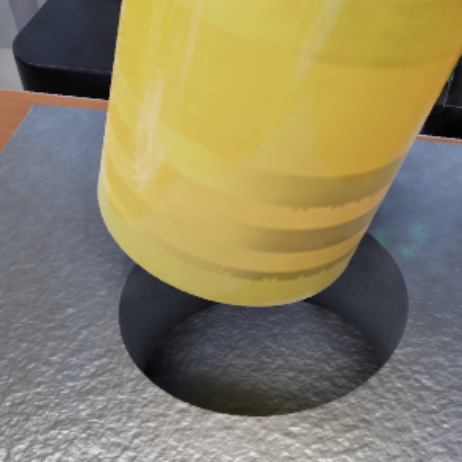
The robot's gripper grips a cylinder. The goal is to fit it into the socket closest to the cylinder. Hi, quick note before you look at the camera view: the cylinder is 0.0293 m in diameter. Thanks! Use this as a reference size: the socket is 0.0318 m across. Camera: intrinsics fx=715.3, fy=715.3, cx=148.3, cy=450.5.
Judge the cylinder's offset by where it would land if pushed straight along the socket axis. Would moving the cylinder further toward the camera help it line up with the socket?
Yes
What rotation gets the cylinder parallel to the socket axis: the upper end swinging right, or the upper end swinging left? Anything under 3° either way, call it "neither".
left
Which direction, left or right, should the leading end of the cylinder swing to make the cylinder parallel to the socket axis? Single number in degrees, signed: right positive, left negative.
18
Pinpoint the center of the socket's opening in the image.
(258, 299)
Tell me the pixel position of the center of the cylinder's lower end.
(226, 212)
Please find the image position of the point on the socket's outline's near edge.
(264, 416)
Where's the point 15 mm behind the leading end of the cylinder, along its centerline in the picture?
(267, 85)
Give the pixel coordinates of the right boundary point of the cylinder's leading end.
(350, 234)
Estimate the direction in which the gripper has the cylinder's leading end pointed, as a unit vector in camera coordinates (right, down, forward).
[-0.17, 0.52, 0.83]
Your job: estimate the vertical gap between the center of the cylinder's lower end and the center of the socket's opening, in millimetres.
5.2
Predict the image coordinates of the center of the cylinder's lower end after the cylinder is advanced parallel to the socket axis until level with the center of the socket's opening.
(228, 247)
